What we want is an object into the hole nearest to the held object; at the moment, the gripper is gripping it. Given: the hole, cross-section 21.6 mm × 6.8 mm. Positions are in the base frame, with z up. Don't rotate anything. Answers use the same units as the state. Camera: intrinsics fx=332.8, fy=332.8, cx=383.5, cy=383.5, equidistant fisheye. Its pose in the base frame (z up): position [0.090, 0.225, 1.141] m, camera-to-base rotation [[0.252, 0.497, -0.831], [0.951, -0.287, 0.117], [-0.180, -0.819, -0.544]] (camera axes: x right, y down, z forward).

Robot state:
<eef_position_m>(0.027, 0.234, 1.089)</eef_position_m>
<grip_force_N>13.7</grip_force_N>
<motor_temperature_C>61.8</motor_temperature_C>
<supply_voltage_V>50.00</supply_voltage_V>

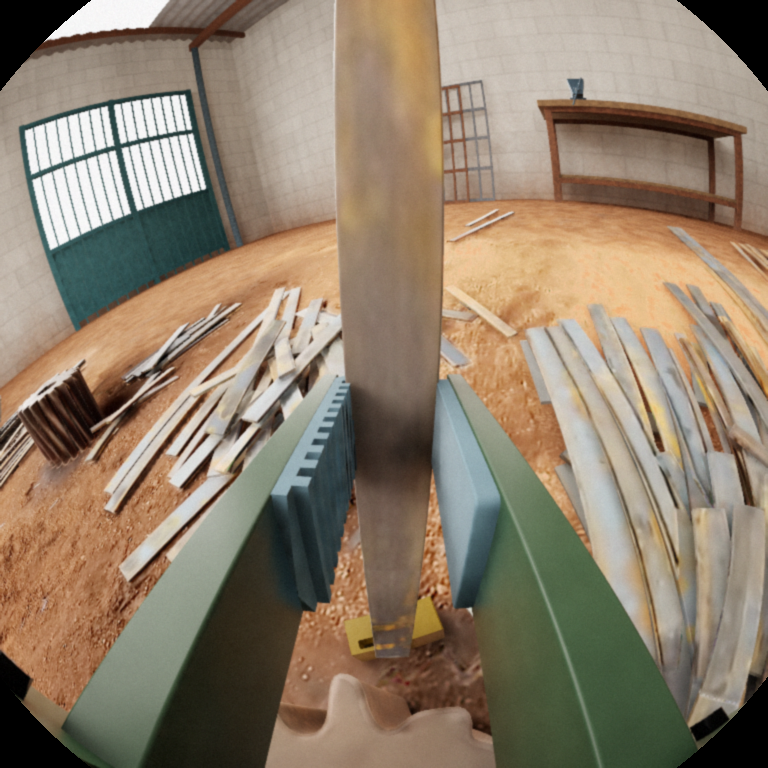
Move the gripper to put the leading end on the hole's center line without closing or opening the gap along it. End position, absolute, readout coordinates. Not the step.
(0.013, 0.224, 1.089)
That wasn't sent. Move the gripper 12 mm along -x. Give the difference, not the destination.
(-0.012, 0.000, 0.000)
